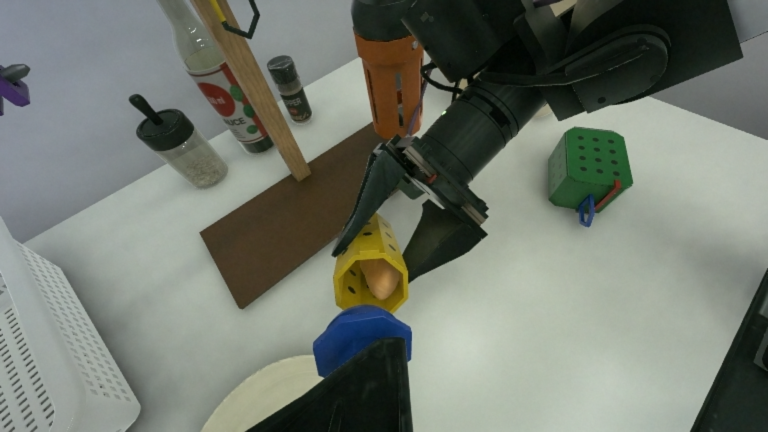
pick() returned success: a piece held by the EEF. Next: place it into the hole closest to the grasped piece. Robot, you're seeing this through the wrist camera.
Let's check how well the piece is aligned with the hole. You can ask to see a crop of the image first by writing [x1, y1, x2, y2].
[280, 220, 450, 390]
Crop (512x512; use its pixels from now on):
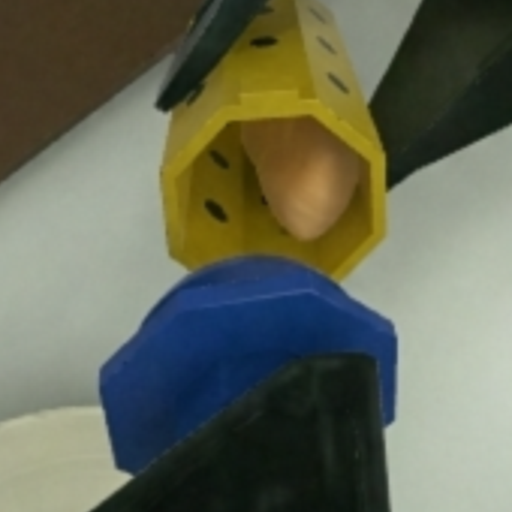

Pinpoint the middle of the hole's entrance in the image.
[275, 206]

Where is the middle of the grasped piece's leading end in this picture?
[247, 329]

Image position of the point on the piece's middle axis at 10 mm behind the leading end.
[252, 378]

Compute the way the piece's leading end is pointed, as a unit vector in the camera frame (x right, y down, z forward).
[-0.17, -0.43, 0.89]

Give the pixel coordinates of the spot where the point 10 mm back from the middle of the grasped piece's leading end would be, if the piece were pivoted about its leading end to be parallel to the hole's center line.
[247, 370]

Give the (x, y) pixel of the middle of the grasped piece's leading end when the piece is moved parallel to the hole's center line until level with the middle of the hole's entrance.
[246, 238]

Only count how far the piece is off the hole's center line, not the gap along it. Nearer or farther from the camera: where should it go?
nearer

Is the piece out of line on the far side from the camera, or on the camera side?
On the far side from the camera, 6.8 mm.

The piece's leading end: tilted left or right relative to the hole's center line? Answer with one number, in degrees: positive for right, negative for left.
-4.4

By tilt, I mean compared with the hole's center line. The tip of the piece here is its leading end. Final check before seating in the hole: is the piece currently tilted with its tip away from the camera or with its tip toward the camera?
It is tilted with its tip 10.0° toward the camera.

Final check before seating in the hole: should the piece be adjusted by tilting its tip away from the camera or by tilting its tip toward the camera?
It should be adjusted by tilting its tip 10.0° away from the camera.
